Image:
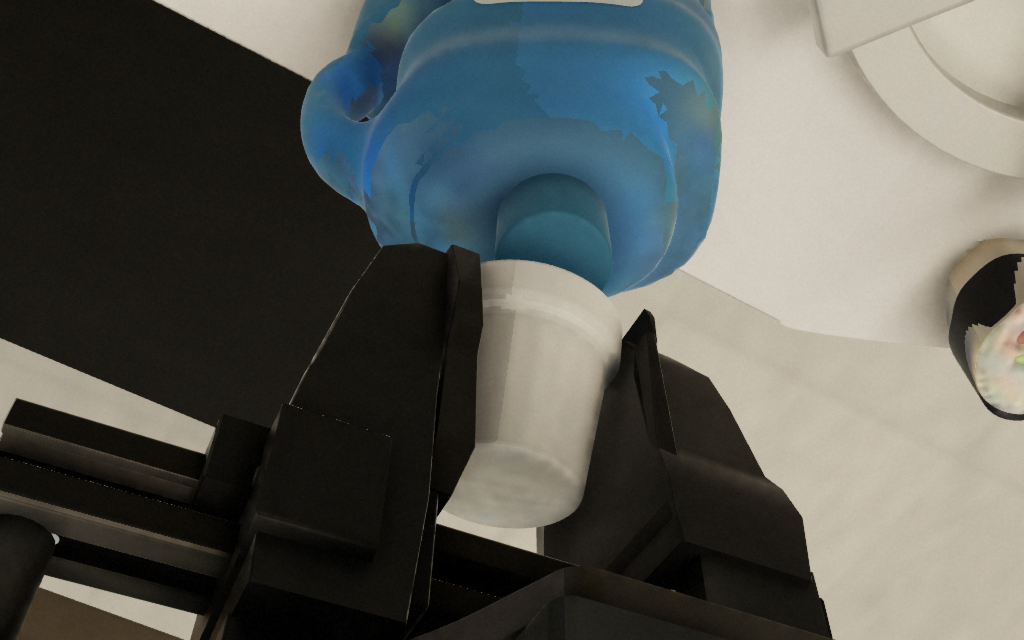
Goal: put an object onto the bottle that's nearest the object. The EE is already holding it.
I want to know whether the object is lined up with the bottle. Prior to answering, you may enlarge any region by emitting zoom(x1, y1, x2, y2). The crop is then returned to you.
zoom(330, 180, 750, 600)
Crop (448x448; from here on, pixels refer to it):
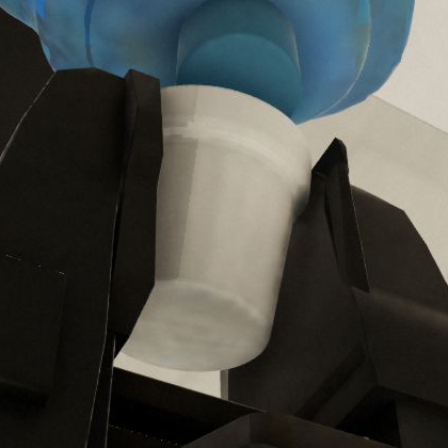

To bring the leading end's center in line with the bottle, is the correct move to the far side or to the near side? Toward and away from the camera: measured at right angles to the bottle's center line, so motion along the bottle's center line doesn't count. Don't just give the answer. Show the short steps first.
Leading end at (206, 153), bottle at (238, 91)
Gap along the axis ≈ 7.7 mm
Pushed straight on, it lands at (206, 120)
Its miss has a component of 28.7 px to the far side
Scale that way ≈ 7.13 px/mm
Offset = 28.7 / 7.13 = 4.0 mm
Answer: Near side

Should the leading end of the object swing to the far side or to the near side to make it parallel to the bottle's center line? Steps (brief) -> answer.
If it were straight, the object would be seen about 31° from end-on
It's seen about 52° from end-on
Its rear end leans 52 - 31 = 21° to the far side, so its leading end points to the near side
Answer: Far side

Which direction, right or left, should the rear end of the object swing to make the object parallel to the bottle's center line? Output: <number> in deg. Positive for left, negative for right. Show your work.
Leading end at (206, 153)
20 mm back along its center line: (184, 298)
If it were straight, that would be at (206, 254)
The difference has a component of 23.5 px left
At about 9.53 px/mm, that's 23.5 / 9.53 = 2.5 mm
Its rear end leans asin(2.5 / 20) = 7° that way, so its leading end points right
Answer: -7

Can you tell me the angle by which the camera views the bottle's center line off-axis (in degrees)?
28 deg

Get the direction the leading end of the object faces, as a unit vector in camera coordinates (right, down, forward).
[0.12, -0.78, 0.62]
